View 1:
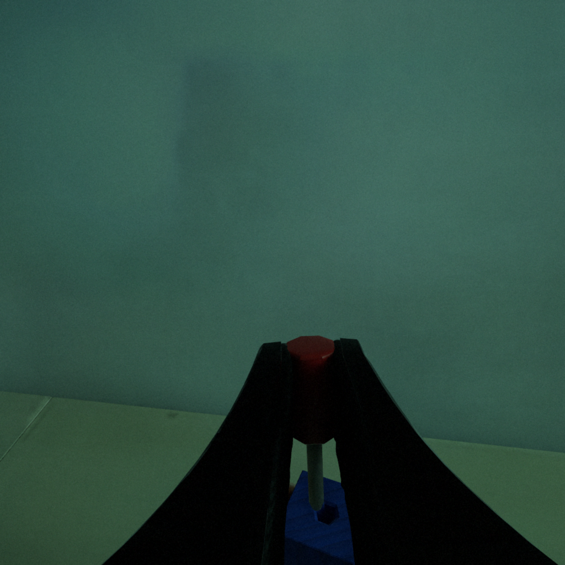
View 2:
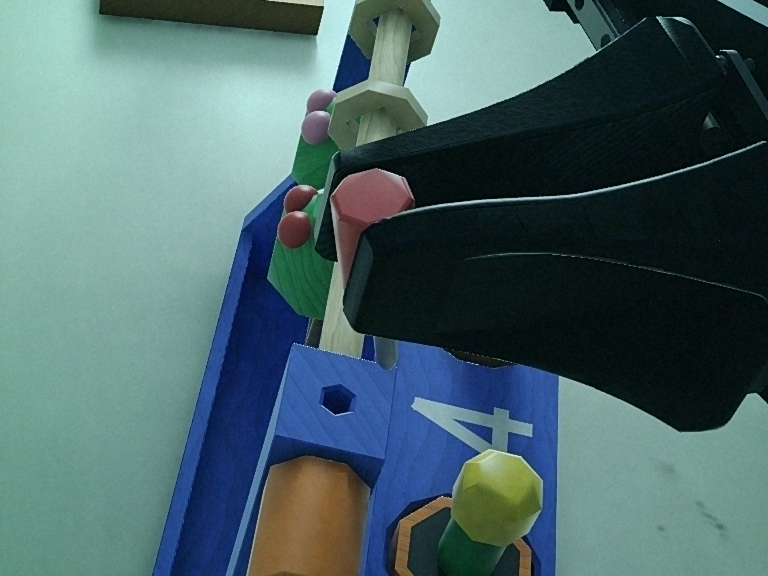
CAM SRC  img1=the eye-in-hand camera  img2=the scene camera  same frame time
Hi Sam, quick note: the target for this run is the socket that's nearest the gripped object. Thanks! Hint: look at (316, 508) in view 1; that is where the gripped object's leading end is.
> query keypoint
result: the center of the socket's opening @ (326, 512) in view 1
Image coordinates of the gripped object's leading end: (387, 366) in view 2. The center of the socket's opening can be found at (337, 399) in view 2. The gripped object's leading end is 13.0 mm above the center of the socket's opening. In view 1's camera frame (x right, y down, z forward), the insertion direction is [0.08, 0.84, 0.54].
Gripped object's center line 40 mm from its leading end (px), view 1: (311, 374)
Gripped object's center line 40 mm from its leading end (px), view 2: (374, 227)
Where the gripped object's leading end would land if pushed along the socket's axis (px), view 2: (372, 407)
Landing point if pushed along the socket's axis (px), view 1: (318, 534)

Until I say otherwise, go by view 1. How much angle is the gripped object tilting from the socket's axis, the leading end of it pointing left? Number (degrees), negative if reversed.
1

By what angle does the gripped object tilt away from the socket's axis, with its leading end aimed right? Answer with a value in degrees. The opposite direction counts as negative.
-1

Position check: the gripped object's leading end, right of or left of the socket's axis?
Left

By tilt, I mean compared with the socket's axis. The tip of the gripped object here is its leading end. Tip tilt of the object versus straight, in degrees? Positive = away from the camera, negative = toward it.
-17°

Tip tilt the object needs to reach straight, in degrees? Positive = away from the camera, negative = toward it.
+17°

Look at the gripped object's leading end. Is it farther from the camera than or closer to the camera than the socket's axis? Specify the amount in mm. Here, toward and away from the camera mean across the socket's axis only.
Closer, 7 mm
